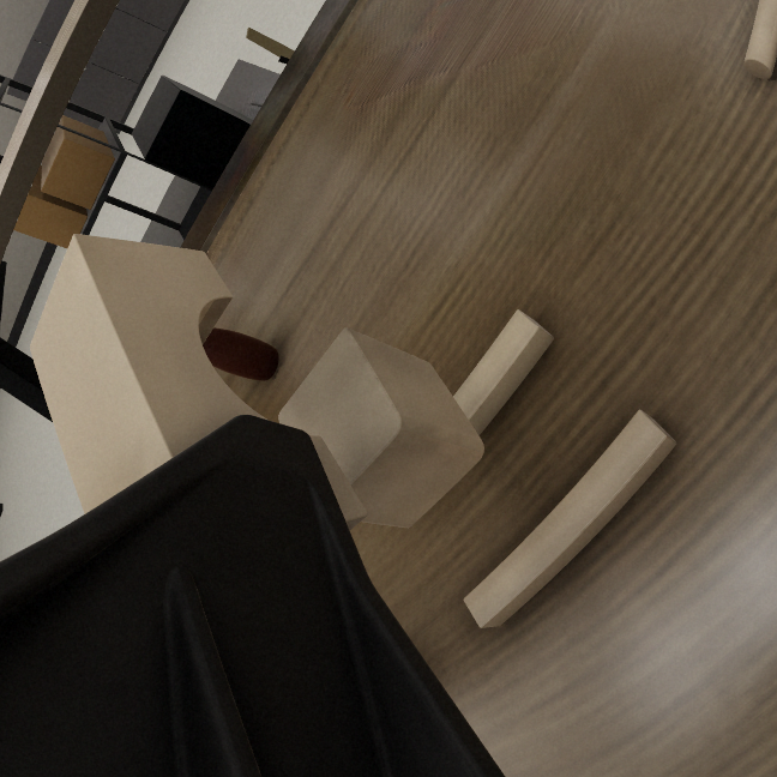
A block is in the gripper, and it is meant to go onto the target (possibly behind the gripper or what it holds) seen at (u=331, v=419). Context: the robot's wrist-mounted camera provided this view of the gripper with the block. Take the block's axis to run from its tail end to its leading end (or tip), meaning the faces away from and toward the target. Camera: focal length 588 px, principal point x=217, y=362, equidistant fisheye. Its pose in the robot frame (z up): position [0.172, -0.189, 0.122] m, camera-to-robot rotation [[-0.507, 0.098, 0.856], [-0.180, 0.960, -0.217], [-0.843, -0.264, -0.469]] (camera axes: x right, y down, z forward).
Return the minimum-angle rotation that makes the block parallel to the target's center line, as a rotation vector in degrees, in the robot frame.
[16, 8, 0]
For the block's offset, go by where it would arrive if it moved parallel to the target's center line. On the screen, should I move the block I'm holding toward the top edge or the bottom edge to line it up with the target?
top
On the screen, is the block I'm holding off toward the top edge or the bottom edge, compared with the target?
bottom
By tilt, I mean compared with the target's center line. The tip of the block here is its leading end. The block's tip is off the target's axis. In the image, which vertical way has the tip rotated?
Up
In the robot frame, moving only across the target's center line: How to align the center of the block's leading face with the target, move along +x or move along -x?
-x
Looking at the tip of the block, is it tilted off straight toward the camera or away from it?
Away
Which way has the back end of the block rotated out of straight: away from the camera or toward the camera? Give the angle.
Toward the camera, 10°
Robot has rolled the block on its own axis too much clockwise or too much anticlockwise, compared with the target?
clockwise
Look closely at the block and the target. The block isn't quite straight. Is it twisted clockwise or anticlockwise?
clockwise
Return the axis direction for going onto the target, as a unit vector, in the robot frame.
[0.00, 0.00, -1.00]
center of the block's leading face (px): x=236, y=415
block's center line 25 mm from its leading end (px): x=117, y=422
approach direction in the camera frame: [0.84, 0.26, 0.47]
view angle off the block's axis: 50 deg
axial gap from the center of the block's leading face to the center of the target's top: 22.8 mm
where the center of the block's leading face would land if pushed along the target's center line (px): x=326, y=439
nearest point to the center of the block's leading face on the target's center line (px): x=242, y=393
